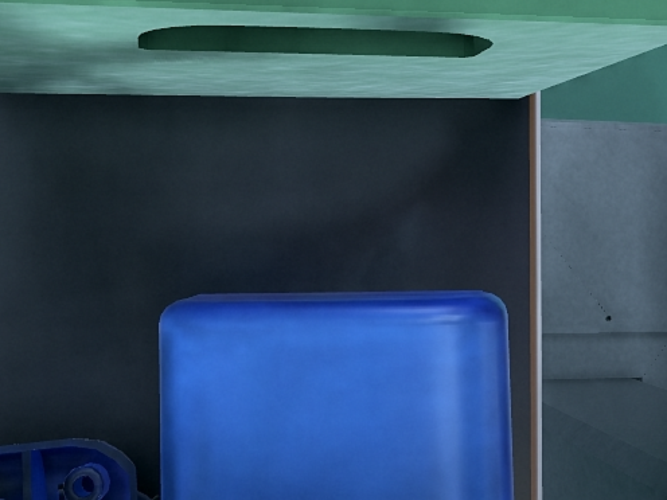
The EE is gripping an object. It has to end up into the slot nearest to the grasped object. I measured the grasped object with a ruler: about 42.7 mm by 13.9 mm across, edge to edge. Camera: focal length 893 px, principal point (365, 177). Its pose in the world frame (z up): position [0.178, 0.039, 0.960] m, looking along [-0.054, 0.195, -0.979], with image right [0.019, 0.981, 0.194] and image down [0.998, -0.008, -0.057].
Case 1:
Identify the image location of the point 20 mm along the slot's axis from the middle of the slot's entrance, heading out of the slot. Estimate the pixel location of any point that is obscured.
(325, 204)
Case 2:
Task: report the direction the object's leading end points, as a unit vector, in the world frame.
[-1.00, -0.01, -0.01]
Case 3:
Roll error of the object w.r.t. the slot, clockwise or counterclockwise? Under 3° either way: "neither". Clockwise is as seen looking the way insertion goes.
counterclockwise
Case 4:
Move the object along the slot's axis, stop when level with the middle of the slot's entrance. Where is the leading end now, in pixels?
(323, 41)
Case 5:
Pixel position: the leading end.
(327, 295)
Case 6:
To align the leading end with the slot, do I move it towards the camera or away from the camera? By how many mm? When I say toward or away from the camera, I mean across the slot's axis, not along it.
away, 0.1 mm
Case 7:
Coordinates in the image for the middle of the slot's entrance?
(322, 41)
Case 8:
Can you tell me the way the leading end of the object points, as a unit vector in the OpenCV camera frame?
[-0.03, -1.00, 0.06]
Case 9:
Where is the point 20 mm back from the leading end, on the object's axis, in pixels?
(331, 464)
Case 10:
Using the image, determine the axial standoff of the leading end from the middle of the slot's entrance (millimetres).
31.0 mm
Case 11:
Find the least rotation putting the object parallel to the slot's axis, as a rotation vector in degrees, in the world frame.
[0, 0, 0]
